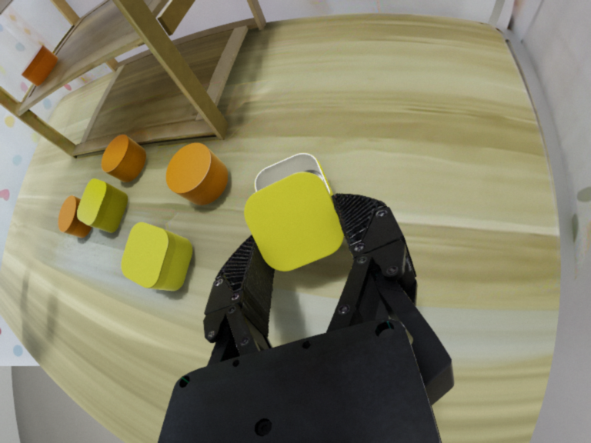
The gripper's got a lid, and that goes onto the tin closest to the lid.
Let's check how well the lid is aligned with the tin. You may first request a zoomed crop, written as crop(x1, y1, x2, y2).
crop(160, 100, 400, 340)
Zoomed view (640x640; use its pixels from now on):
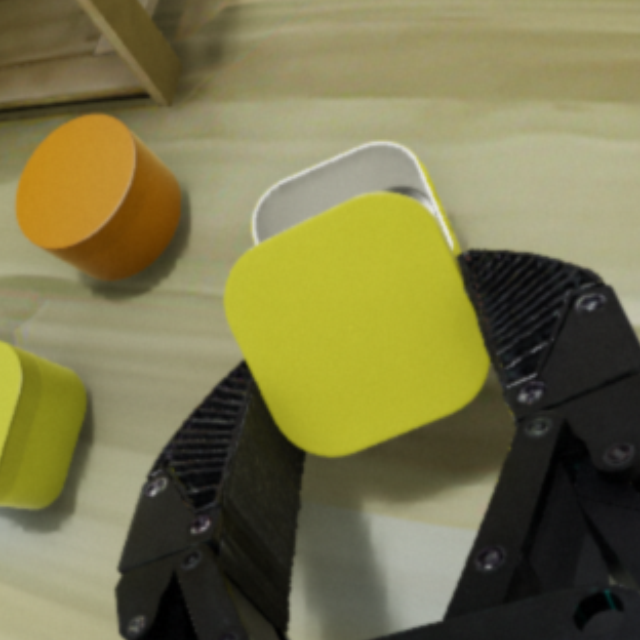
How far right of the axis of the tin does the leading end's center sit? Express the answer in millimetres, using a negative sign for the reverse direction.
7.9
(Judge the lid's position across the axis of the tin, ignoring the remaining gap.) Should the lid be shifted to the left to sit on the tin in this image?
Yes
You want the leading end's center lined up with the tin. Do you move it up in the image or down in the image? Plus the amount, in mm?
Up, 30.2 mm
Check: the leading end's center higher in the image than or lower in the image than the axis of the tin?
Lower
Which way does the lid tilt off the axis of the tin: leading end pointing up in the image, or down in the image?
Up
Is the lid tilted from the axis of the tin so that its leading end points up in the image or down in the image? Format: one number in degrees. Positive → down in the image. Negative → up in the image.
-24.8
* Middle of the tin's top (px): (347, 236)
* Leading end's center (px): (361, 322)
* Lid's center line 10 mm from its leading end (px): (353, 328)
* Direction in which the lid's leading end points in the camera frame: [0.17, -0.15, 0.97]
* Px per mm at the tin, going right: 3.5
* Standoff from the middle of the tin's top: 15.1 mm
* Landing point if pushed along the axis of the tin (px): (376, 338)
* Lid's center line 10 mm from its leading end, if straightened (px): (350, 310)
